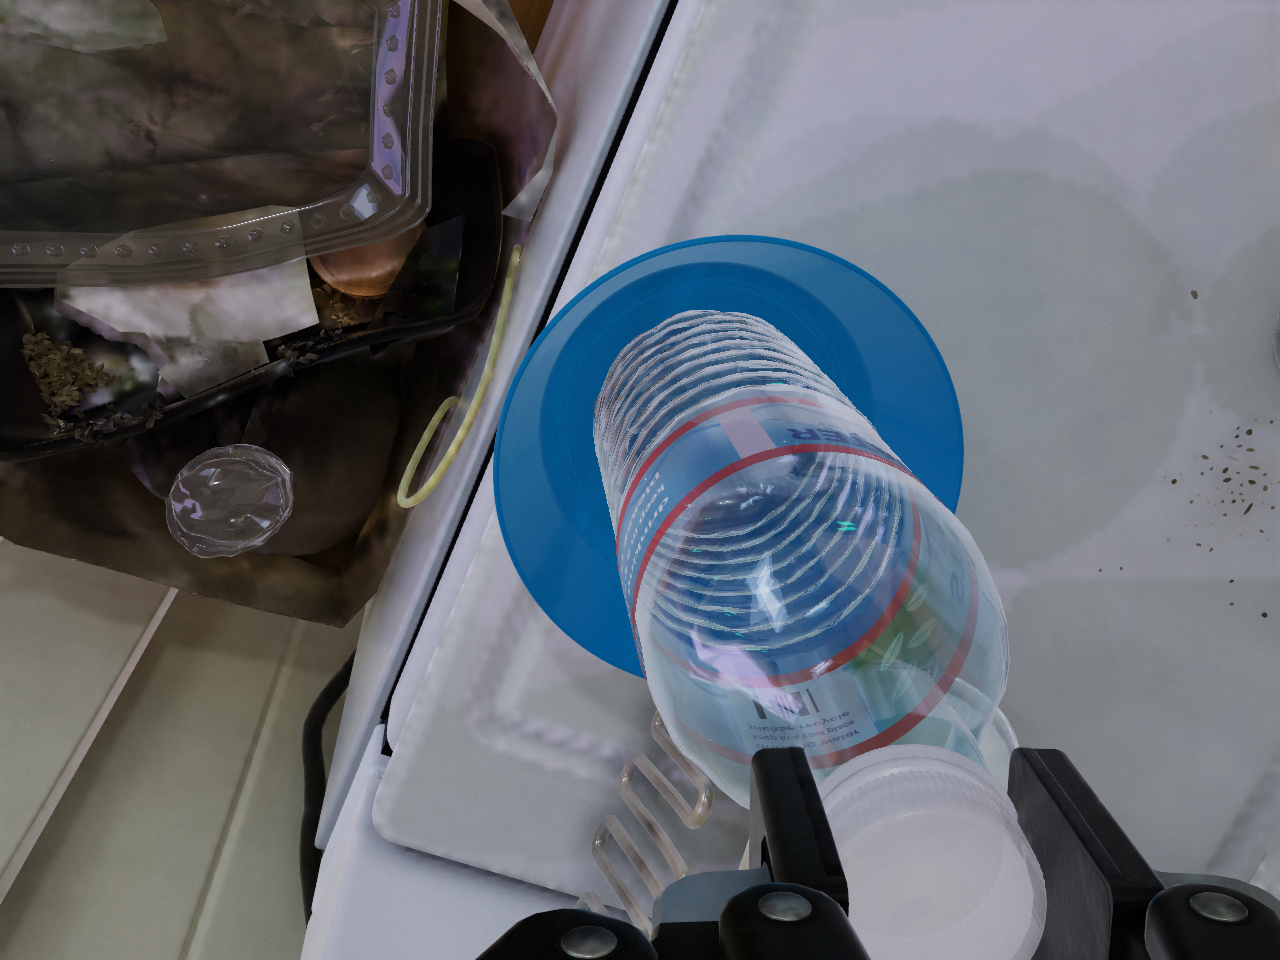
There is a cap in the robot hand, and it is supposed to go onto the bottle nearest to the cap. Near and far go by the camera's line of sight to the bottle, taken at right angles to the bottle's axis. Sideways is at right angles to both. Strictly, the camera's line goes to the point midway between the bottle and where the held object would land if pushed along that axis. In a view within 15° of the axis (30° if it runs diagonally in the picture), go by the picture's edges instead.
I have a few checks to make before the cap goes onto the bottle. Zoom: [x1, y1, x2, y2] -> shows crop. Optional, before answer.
[590, 520, 1030, 960]
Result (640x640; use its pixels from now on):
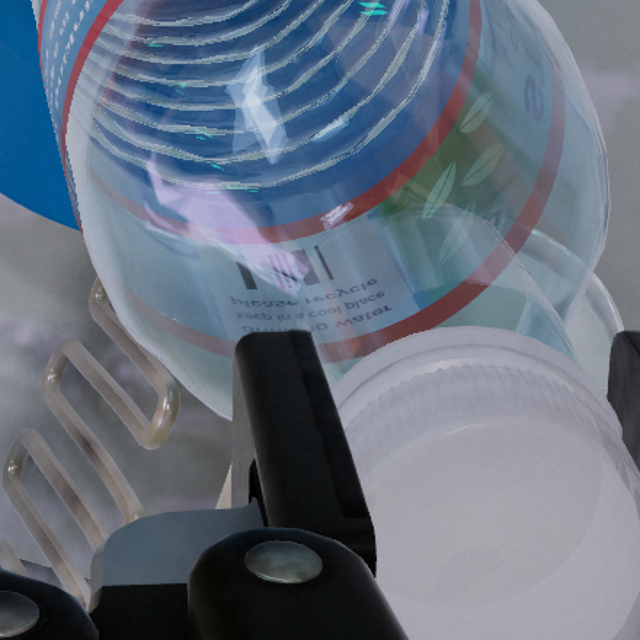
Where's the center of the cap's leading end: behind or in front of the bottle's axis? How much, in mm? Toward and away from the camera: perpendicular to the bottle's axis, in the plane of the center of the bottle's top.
in front, 6 mm
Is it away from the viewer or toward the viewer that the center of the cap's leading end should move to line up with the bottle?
away
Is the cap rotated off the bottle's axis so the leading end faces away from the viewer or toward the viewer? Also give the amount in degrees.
away, 9 deg
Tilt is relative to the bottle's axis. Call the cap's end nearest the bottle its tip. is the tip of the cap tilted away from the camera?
yes
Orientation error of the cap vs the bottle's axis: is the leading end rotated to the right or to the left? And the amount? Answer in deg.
right, 3 deg
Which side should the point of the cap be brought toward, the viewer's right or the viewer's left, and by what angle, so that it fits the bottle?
The viewer's left, 3°
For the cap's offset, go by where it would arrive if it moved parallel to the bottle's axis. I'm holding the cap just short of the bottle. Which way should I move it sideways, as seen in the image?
Right.
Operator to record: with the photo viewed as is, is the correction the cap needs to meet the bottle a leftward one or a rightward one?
Rightward
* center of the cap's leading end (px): (461, 480)
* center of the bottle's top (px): (458, 395)
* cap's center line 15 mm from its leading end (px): (497, 574)
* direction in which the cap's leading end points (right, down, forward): [0.01, -0.21, 0.98]
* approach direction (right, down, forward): [-0.11, -0.31, 0.94]
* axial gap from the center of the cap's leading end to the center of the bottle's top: 19 mm
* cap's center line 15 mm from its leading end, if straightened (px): (519, 591)
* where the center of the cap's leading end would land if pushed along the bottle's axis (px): (399, 362)
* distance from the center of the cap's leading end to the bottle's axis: 7 mm
